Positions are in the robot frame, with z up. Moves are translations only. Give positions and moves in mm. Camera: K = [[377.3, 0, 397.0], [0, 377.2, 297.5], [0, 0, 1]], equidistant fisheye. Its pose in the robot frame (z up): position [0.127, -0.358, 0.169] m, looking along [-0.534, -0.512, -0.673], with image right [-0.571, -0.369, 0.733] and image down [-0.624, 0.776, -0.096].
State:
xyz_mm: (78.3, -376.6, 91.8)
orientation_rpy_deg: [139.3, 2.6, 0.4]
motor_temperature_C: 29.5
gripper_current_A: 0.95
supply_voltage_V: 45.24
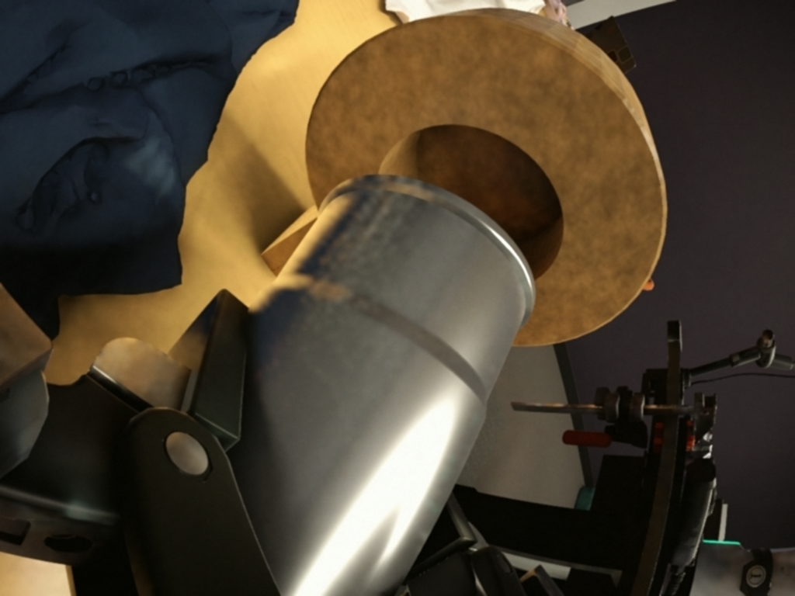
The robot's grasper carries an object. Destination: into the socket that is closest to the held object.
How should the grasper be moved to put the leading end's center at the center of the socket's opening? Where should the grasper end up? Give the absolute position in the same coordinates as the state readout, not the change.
(72.6, -401.8, 93.4)
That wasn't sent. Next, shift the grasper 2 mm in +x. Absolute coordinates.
(80.3, -376.6, 91.8)
